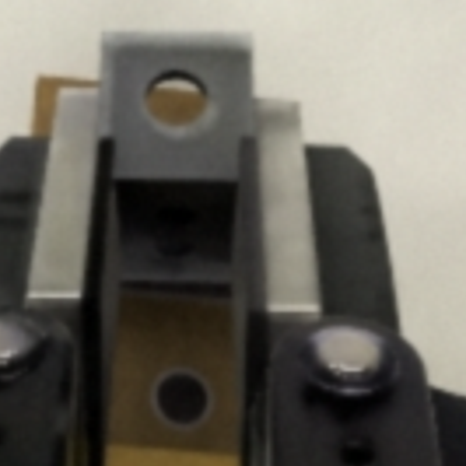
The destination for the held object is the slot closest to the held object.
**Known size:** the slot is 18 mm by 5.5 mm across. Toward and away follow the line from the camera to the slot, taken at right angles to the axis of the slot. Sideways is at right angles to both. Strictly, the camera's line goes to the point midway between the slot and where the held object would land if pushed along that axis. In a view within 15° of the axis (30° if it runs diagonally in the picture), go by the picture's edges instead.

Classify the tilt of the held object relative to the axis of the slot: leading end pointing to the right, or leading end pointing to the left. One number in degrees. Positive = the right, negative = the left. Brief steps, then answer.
Leading end at (175, 268)
20 mm back along its center line: (175, 193)
If it were straight, that would be at (204, 195)
The difference has a component of 27.9 px to the left
At about 9.96 px/mm, that's 27.9 / 9.96 = 2.8 mm
Its back end leans asin(2.8 / 20) = 8° that way, so its leading end points to the right
So: 8

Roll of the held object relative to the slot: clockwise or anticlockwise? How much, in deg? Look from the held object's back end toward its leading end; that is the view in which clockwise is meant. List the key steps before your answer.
Across its leading end, its midline runs from (106, 267) to (244, 269)
Matched to the slot, that would run from (106, 265) to (244, 271)
So it's rolled about 1° anticlockwise
So: anticlockwise, 1°

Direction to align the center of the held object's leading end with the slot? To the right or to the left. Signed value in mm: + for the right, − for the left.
1.2

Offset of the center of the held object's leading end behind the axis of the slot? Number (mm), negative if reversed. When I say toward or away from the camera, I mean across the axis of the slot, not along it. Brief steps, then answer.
Leading end at (175, 268), slot at (185, 271)
Gap along the axis ≈ 2.5 mm
Pushed straight in, it lands at (171, 276)
Its miss has a component of 10.3 px toward the viewer
Scale that way ≈ 8.2 px/mm
Offset = 10.3 / 8.2 = 1.3 mm
So: -1.3

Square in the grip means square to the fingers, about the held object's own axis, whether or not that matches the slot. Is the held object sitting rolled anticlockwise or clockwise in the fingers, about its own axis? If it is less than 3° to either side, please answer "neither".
neither
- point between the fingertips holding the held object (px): (175, 161)
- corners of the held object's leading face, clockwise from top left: (106, 254), (244, 256), (244, 283), (105, 280)
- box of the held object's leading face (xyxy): [105, 254, 244, 283]
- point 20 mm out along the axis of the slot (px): (216, 200)
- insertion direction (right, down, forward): [-0.11, 0.54, 0.83]
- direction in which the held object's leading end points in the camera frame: [0.04, 0.55, 0.83]
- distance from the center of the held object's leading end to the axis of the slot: 1.8 mm
